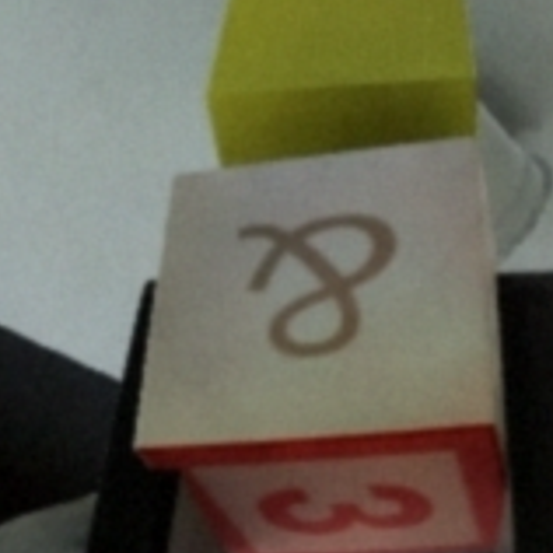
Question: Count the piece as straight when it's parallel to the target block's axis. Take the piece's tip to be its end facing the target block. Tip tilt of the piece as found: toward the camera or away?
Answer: As found, the tip is tilted 12° toward the camera.

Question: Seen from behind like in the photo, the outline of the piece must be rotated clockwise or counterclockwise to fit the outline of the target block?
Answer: clockwise

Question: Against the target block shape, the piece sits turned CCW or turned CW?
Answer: CCW

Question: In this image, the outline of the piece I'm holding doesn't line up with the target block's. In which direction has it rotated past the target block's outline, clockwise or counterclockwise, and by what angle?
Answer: Counterclockwise, 6°.

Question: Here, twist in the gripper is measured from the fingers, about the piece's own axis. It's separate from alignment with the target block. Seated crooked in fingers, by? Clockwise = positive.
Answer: -8°

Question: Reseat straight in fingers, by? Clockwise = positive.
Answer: +8°

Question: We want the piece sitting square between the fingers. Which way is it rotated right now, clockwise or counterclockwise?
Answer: Right now it's rotated counterclockwise, by 8°.
